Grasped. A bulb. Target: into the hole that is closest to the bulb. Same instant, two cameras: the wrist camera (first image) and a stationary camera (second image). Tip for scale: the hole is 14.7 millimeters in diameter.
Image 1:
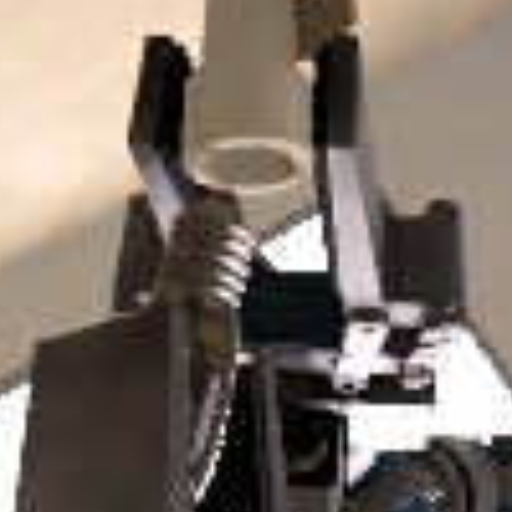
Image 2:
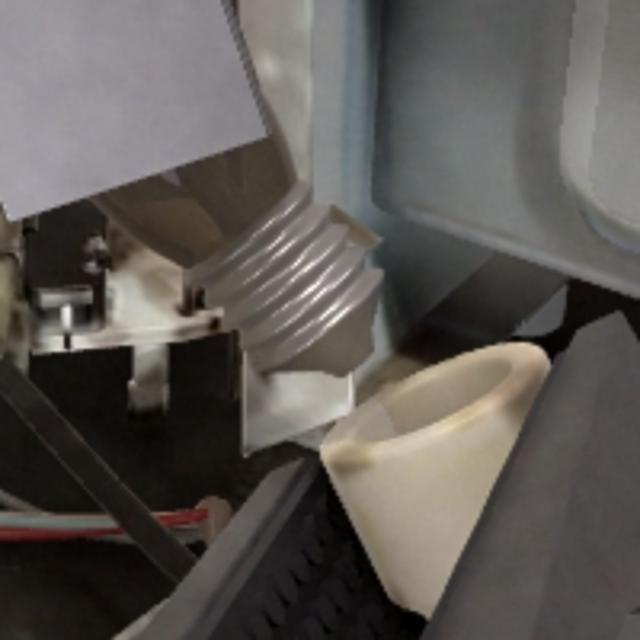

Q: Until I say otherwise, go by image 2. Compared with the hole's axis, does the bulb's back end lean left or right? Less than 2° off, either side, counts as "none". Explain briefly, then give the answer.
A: Leading end at (357, 365)
20 mm back along its center line: (210, 184)
If it were straight, that would be at (258, 156)
The difference has a component of 55.5 px left
At about 11.87 px/mm, that's 55.5 / 11.87 = 4.7 mm
Its back end leans asin(4.7 / 20) = 14° that way, so its leading end points right
=> Left
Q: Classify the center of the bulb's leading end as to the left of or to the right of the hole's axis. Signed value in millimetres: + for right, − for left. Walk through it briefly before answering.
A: Leading end at (357, 365), hole at (429, 397)
Gap along the axis ≈ 5.1 mm
Pushed straight in, it lands at (382, 417)
Its miss has a component of 50.8 px left
Scale that way ≈ 11.5 px/mm
Offset = 50.8 / 11.5 = 4.4 mm
=> -4.4
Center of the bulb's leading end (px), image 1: (221, 200)
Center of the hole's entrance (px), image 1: (248, 167)
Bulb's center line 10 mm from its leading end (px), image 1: (205, 260)
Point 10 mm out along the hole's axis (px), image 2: (381, 295)
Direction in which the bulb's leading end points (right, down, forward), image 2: [0.61, 0.76, 0.22]
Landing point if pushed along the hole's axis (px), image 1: (222, 171)
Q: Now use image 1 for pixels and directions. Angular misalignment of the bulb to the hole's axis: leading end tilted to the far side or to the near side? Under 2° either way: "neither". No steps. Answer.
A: Near side
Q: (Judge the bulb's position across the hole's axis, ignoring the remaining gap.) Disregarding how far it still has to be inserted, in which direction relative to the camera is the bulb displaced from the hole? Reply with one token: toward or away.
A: away
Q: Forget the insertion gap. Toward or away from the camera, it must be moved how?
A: Toward the camera
